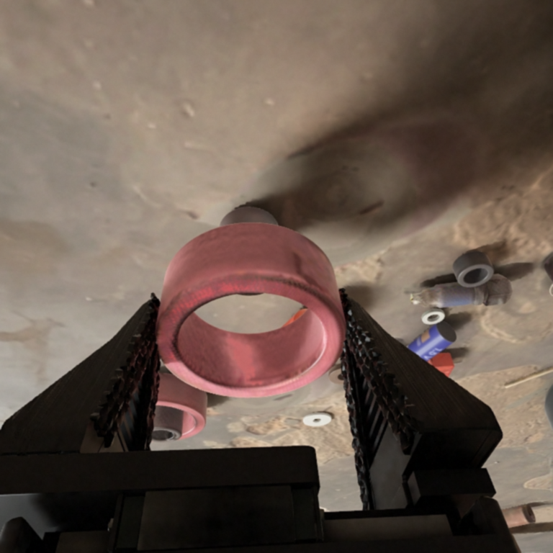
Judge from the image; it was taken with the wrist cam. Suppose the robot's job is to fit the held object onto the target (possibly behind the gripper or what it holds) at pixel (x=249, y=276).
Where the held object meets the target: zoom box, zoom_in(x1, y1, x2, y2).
zoom_in(130, 170, 370, 410)
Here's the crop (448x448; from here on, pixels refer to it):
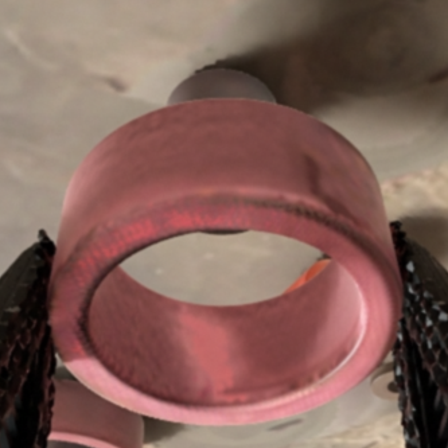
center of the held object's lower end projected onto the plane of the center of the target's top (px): (224, 198)
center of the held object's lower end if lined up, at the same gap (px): (223, 225)
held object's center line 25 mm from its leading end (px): (227, 312)

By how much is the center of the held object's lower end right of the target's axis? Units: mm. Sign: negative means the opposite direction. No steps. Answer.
0.3

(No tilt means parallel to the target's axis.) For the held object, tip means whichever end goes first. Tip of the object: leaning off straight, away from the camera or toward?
Away
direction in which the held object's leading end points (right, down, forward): [-0.06, -0.68, 0.73]
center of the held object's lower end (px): (225, 225)
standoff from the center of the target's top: 7.7 mm
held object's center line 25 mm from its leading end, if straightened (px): (227, 321)
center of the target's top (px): (223, 198)
